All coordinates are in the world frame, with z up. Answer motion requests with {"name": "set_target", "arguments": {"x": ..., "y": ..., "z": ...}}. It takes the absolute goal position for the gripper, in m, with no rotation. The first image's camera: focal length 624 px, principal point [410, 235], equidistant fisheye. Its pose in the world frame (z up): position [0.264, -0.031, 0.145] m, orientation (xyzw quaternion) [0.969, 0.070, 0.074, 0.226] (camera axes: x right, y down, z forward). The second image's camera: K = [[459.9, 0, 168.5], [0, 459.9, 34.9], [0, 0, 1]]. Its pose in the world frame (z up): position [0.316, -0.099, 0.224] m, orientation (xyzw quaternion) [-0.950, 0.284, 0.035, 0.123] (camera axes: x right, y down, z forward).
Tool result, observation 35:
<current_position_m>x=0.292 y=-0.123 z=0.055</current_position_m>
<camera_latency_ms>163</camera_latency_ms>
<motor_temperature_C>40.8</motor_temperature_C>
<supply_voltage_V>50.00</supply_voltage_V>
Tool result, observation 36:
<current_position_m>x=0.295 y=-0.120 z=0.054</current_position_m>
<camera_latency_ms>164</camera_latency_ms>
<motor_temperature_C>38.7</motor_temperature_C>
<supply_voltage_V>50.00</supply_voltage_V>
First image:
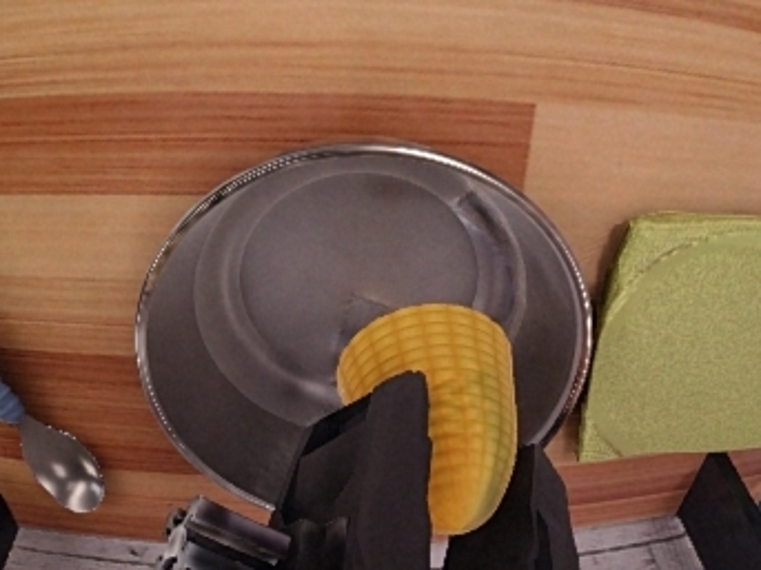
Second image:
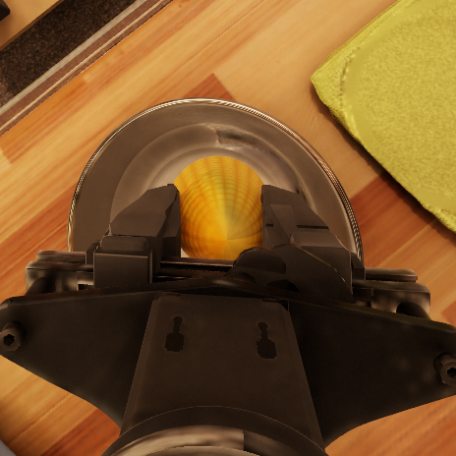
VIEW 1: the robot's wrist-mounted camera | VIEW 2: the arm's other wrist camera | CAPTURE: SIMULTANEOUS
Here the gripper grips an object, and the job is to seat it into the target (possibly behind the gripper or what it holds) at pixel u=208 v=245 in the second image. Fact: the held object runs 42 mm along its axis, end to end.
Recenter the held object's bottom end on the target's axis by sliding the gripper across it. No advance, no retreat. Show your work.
Now at x=0.295 y=-0.120 z=0.054
Move by x=-0.012 y=-0.010 z=0.000
x: 0.295 - 0.012 = 0.283
y: -0.120 - 0.010 = -0.130
z: 0.054 + 0.000 = 0.054
Final answer: {"name": "set_target", "arguments": {"x": 0.283, "y": -0.130, "z": 0.054}}
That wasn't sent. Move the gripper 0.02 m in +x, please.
{"name": "set_target", "arguments": {"x": 0.315, "y": -0.120, "z": 0.054}}
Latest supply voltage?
50.00 V
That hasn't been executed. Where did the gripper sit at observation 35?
x=0.292 y=-0.123 z=0.055
